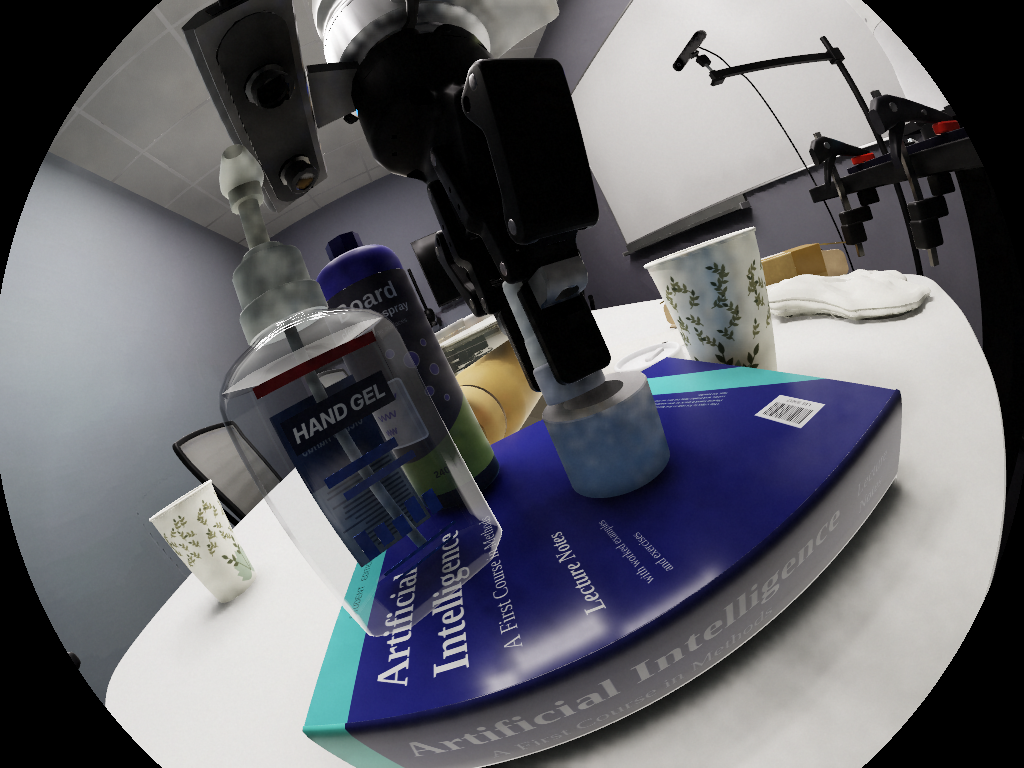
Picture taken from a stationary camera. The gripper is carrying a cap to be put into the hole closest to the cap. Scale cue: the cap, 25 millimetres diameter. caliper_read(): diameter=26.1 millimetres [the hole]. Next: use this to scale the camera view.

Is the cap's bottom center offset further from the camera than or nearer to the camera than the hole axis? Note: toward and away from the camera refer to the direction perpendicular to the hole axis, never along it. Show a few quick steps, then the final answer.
Bottom at [576, 392], hole at [593, 394]
Gap along the axis ≈ 4.4 mm
Pushed straight in, it lands at [580, 402]
Its miss has a component of 3.2 px nearer to the camera
Scale that way ≈ 0.75 px/mm
Offset = 3.2 / 0.75 = 4.3 mm
So: nearer

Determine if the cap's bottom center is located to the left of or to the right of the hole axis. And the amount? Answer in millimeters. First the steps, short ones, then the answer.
Bottom at [576, 392], hole at [593, 394]
Gap along the axis ≈ 4.4 mm
Pushed straight in, it lands at [580, 402]
Its miss has a component of 14.5 px to the left
Scale that way ≈ 2.5 px/mm
Offset = 14.5 / 2.5 = 5.8 mm
So: 5.8 mm left

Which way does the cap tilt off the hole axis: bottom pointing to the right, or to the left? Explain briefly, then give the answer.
Bottom at [576, 392]
10 mm back along its center line: [566, 369]
If it were straight, that would be at [567, 369]
The difference has a component of 0.7 px to the left
At about 2.59 px/mm, that's 0.7 / 2.59 = 0.3 mm
Its top leans asin(0.3 / 10) = 2° that way, so its bottom points to the right
So: right

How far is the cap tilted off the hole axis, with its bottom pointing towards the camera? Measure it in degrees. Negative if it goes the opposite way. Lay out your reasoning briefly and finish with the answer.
If it were straight, the cap would be seen about 74° from end-on
It's seen about 84° from end-on
Its top leans 84 - 74 = 10° further from the camera, so its bottom points nearer to the camera
So: 10

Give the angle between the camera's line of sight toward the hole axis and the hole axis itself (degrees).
73

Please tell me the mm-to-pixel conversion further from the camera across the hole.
0.7
